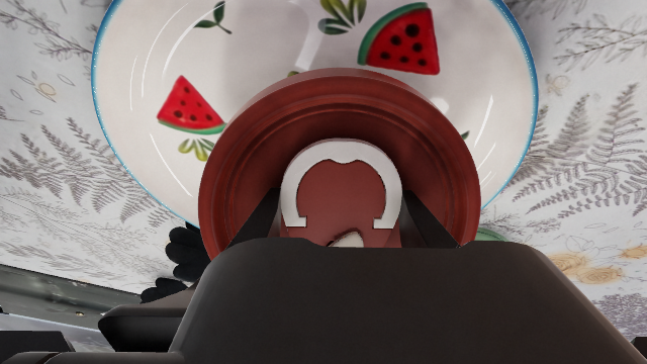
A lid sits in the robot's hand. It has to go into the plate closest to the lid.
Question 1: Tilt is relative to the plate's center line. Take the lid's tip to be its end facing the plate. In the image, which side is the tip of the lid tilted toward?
Left
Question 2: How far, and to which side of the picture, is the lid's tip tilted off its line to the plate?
2.4° to the left
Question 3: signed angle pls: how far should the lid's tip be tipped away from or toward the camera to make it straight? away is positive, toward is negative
-27.6°
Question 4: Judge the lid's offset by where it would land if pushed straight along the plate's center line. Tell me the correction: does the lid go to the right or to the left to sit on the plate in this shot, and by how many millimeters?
To the left, 13.7 millimeters
